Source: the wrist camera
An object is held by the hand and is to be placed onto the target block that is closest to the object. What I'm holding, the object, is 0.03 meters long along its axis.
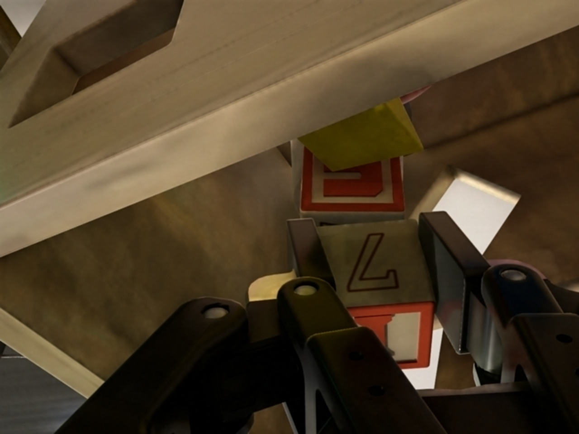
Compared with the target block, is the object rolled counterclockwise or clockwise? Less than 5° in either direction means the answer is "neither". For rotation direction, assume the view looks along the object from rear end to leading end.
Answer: neither
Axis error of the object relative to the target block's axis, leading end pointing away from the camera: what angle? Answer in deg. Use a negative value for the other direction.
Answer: 1.4
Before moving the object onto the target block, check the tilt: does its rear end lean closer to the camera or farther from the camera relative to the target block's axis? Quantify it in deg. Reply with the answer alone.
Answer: 1.4° closer
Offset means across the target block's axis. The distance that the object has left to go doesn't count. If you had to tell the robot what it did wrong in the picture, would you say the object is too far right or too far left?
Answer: I'd say it's too far right.
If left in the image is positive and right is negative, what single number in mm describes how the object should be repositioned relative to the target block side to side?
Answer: +4 mm
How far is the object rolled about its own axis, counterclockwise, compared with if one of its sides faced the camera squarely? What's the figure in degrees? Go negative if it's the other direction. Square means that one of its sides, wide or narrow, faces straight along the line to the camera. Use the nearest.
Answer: -4.3
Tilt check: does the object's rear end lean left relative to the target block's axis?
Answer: no
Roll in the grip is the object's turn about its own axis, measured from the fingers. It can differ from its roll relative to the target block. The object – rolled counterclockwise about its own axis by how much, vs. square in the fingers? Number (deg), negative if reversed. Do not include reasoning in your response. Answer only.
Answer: 5.8
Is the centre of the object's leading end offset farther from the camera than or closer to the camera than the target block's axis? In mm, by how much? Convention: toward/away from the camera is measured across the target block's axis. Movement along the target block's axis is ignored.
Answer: 2 mm farther
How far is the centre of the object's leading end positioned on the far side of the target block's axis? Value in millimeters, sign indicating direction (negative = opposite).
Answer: 2
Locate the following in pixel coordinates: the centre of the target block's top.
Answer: [351, 246]
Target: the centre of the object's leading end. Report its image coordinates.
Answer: [364, 257]
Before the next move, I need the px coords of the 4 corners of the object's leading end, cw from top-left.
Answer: [310, 225], [417, 216], [413, 285], [317, 293]
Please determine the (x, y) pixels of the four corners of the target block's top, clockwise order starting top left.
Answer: [299, 210], [406, 210], [398, 278], [302, 277]
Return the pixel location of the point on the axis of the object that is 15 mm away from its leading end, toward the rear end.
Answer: [369, 296]
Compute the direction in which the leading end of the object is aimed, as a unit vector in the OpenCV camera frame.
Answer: [-0.02, -0.69, 0.72]
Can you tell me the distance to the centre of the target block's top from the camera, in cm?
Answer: 19.6 cm
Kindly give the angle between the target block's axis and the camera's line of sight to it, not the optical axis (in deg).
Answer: 48.3
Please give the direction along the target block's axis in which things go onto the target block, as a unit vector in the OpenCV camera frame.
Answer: [0.05, -0.72, 0.70]
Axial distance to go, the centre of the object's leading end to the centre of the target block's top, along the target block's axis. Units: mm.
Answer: 3 mm
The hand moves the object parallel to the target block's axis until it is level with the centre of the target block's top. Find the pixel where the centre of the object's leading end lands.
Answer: [364, 249]
